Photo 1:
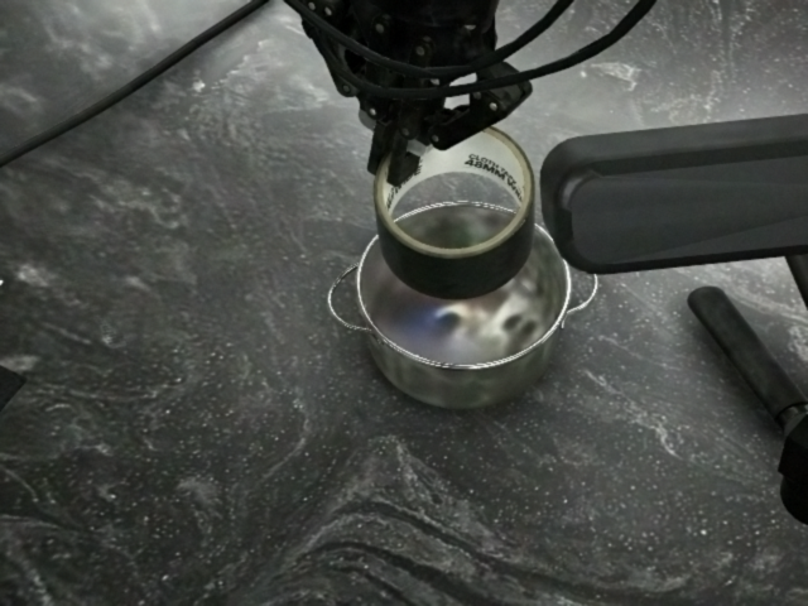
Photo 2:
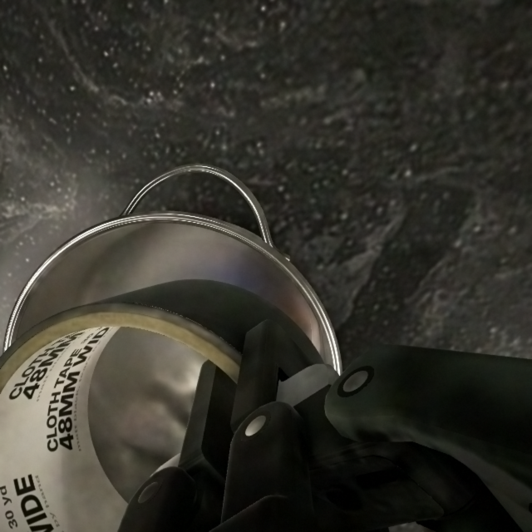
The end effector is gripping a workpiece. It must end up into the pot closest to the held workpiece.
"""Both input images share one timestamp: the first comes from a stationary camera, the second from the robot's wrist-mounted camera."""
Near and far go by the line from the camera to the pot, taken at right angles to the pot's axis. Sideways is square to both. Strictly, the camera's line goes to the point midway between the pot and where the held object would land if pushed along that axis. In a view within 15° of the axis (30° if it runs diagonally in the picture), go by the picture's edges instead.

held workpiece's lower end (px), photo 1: x=456, y=231
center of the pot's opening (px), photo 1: x=463, y=281
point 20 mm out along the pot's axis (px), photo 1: x=463, y=258
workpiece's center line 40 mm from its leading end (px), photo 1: x=453, y=194
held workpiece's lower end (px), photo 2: x=199, y=419
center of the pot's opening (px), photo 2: x=168, y=384
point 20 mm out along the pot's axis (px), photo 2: x=154, y=408
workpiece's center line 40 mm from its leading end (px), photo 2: x=140, y=475
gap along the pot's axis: 26 mm
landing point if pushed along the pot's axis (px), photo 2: x=212, y=387
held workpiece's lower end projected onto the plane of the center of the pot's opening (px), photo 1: x=455, y=260

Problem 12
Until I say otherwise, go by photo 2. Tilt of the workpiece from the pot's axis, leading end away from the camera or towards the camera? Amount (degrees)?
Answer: away, 1.0°

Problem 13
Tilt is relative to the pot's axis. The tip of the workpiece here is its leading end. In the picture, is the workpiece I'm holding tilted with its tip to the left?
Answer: No

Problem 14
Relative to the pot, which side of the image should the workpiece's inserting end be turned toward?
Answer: Left

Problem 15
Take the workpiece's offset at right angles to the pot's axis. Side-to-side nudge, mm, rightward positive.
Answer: -14 mm

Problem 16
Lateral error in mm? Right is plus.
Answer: 14 mm
